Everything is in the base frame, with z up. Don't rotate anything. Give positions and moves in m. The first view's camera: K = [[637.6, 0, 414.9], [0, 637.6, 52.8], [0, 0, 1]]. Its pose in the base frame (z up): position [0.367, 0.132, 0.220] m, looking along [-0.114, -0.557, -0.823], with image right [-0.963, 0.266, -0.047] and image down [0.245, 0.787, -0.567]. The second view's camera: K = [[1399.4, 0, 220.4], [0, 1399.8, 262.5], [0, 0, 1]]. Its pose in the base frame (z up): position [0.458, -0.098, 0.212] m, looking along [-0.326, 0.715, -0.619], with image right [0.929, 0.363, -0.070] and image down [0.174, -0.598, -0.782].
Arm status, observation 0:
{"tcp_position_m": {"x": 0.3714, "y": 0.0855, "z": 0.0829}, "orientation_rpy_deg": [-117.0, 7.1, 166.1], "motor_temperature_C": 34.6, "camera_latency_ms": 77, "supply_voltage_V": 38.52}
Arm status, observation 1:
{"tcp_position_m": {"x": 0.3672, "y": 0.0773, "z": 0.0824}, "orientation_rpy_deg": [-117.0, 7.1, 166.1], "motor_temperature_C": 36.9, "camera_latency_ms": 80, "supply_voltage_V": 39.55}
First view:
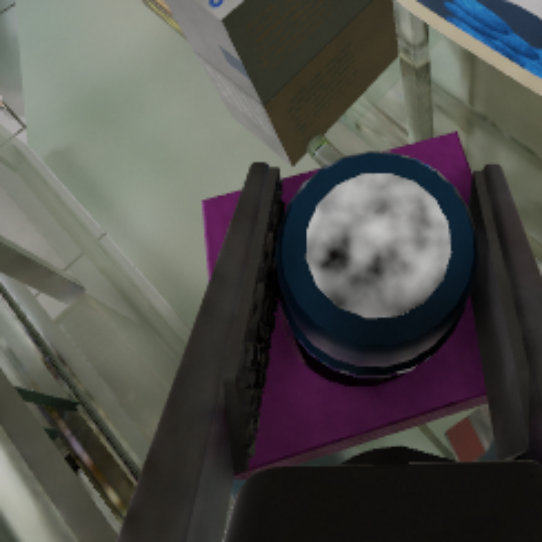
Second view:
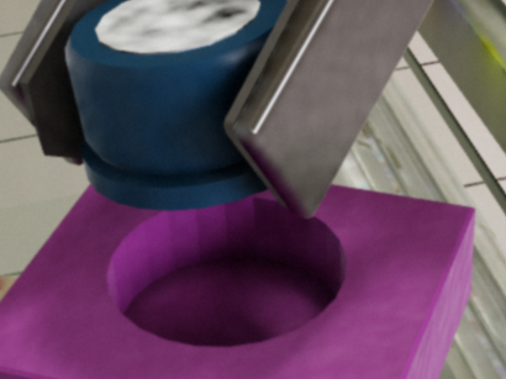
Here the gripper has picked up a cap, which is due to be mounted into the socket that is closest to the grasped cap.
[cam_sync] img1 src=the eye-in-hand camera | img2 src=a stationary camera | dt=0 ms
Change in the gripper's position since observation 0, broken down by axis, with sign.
{"x": -0.0042, "y": -0.0082, "z": -0.0005}
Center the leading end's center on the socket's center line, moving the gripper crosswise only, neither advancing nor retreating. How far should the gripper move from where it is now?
{"x": 0.0041, "y": -0.0035, "z": 0.0000}
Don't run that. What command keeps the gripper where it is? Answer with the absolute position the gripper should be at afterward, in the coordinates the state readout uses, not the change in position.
{"x": 0.3672, "y": 0.0773, "z": 0.0824}
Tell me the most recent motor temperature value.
36.9 C
